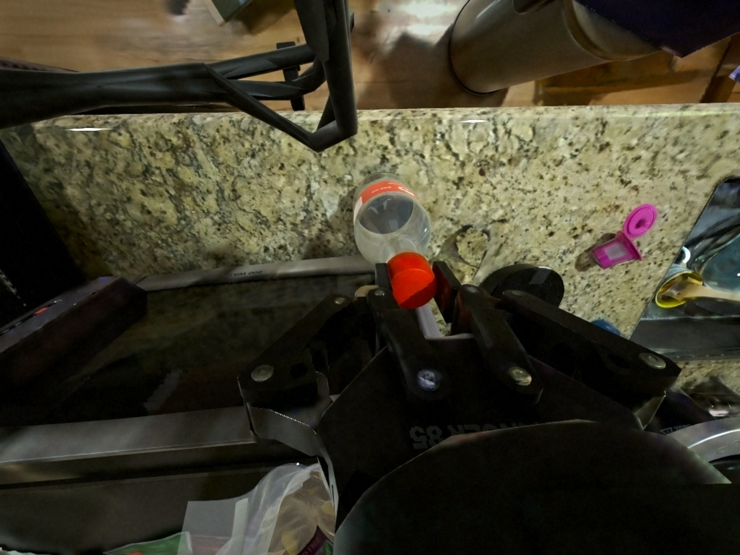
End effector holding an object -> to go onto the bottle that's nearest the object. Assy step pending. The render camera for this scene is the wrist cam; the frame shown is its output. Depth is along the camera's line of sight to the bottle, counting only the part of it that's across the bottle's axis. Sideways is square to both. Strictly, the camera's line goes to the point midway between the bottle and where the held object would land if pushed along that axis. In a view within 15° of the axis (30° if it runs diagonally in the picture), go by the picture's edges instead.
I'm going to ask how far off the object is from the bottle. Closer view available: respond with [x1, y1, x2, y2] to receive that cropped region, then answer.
[340, 210, 450, 320]
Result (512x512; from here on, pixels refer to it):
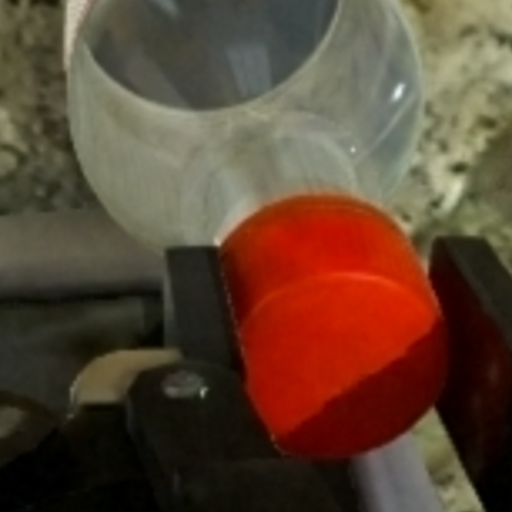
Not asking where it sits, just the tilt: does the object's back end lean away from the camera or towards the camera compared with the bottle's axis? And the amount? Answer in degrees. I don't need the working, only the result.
2° away
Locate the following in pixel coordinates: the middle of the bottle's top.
x=280, y=209
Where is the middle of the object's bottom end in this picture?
x=312, y=292
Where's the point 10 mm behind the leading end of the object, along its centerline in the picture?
x=324, y=330
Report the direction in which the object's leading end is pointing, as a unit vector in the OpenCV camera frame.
[-0.04, -0.52, 0.86]
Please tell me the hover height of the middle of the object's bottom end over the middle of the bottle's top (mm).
35
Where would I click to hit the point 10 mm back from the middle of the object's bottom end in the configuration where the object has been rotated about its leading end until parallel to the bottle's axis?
x=324, y=328
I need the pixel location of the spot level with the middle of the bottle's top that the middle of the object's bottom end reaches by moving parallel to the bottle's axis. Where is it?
x=277, y=190
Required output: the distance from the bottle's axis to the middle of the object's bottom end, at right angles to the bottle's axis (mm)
4
